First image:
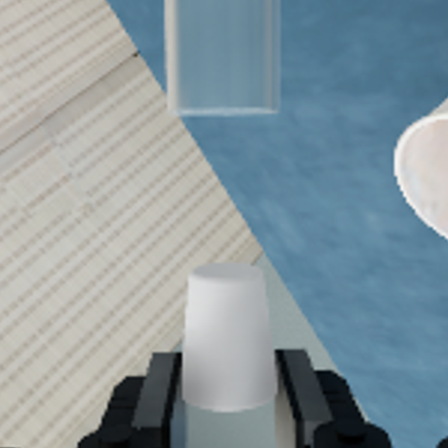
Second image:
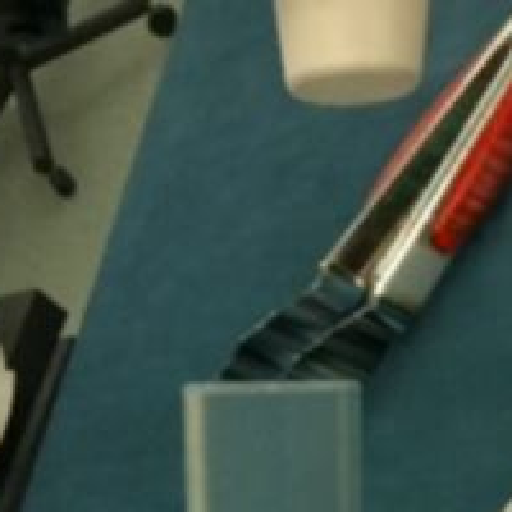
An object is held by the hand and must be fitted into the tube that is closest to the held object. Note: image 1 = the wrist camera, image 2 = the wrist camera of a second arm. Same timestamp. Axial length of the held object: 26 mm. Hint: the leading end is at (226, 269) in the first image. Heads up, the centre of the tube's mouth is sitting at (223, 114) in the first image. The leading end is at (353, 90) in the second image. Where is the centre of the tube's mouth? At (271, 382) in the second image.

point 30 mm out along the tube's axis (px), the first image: (224, 270)
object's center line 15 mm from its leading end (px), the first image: (227, 340)
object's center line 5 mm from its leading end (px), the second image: (352, 42)
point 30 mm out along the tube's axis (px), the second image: (266, 112)
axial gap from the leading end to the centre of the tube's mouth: 32.3 mm
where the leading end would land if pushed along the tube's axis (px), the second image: (355, 380)
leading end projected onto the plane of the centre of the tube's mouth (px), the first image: (224, 112)
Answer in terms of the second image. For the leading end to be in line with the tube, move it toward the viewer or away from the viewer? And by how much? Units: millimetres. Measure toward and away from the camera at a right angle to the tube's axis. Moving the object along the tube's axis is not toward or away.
0.6 mm toward
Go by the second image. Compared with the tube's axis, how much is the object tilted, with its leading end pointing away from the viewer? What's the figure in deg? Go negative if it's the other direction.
0
